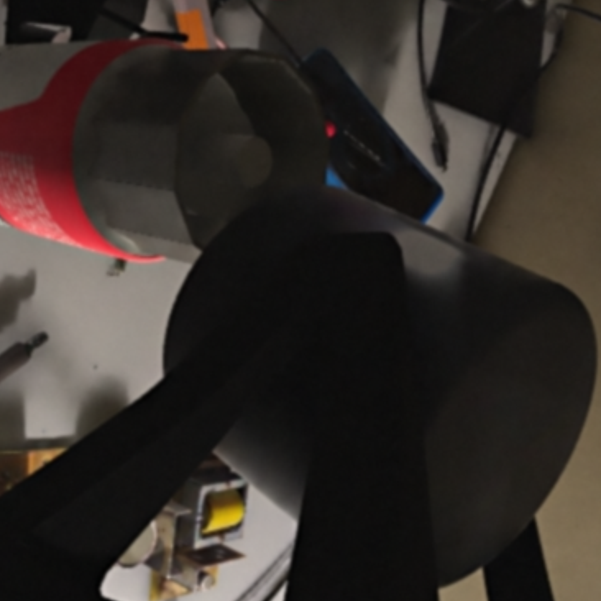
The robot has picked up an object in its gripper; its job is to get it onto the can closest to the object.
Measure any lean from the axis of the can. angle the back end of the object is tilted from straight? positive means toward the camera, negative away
+6.7°
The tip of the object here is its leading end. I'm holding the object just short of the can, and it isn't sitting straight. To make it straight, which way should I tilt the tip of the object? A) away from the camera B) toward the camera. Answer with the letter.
B
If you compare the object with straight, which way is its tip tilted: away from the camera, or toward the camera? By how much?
Away from the camera, 6.7 degrees
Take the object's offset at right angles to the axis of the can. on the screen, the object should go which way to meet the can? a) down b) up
b
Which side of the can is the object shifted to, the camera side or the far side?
The camera side, 8.2 mm.
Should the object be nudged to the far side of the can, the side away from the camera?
Yes
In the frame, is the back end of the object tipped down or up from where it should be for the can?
down
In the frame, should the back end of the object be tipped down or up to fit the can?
up
